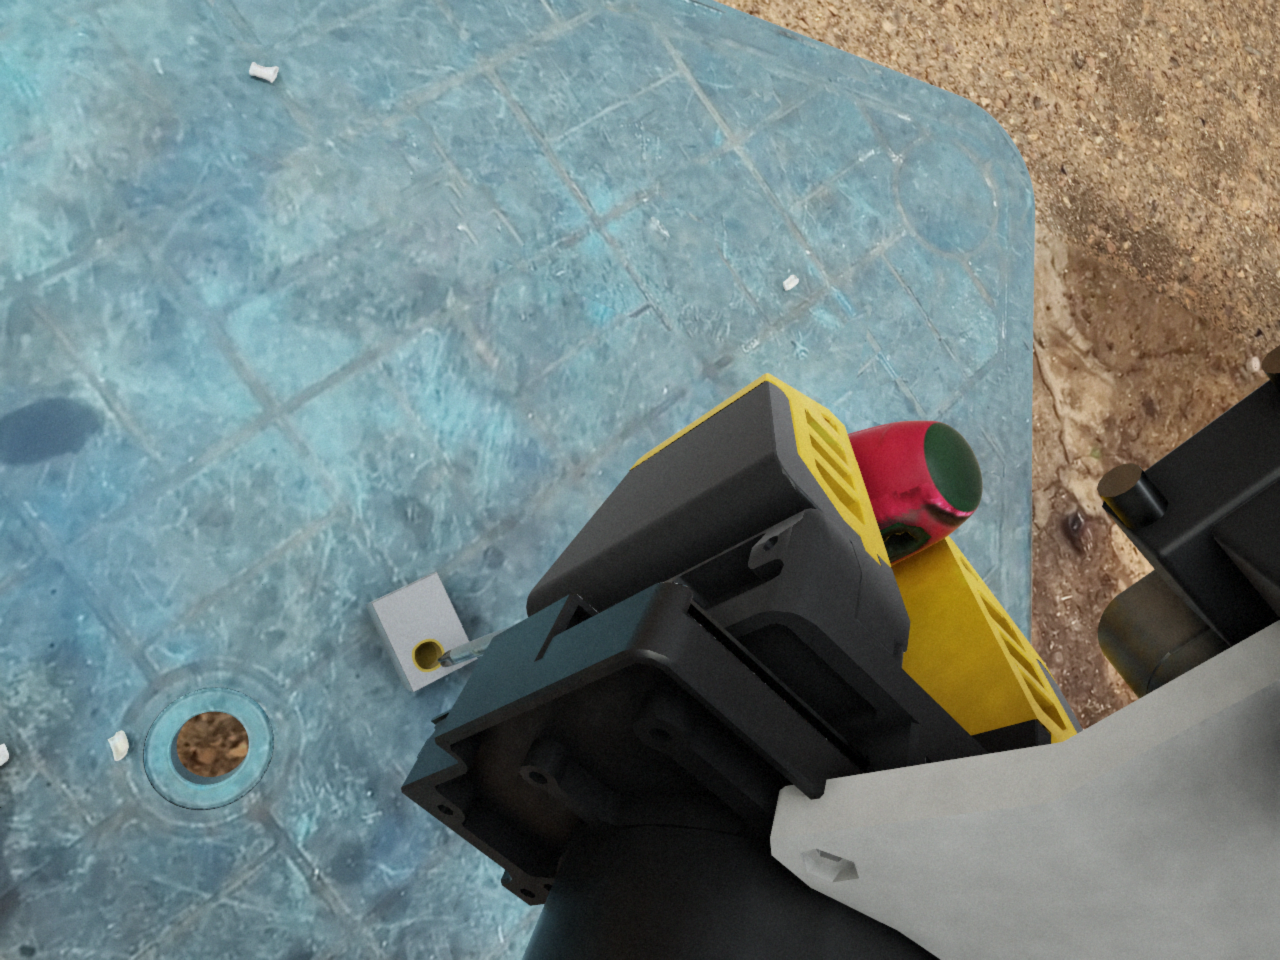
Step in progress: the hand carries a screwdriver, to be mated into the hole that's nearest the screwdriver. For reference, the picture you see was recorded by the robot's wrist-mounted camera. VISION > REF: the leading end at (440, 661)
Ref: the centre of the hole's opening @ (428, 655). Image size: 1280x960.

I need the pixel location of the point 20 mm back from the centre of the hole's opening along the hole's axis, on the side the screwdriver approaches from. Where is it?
(436, 656)

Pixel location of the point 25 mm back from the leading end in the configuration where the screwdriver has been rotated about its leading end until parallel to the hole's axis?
(452, 663)

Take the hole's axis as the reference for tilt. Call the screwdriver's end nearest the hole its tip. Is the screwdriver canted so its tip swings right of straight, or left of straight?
Left

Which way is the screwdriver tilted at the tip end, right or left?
Left

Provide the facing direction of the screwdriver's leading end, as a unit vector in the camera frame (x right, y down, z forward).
[-0.61, 0.32, 0.73]

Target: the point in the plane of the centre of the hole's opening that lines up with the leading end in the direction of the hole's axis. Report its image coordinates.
(434, 660)

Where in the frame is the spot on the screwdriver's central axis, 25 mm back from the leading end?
(472, 649)

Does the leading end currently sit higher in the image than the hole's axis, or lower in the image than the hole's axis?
lower

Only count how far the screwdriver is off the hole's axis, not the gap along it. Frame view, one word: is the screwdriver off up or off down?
down

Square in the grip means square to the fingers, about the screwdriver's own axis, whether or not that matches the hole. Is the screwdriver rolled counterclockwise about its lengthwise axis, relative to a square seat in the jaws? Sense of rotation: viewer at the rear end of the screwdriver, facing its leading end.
no

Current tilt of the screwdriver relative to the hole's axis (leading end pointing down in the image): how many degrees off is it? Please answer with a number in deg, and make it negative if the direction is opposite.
11

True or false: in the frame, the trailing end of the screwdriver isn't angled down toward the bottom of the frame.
True

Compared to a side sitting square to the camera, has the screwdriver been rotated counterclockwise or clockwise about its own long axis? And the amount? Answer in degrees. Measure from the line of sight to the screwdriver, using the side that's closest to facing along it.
counterclockwise, 20 deg

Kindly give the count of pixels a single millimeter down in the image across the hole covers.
2.7
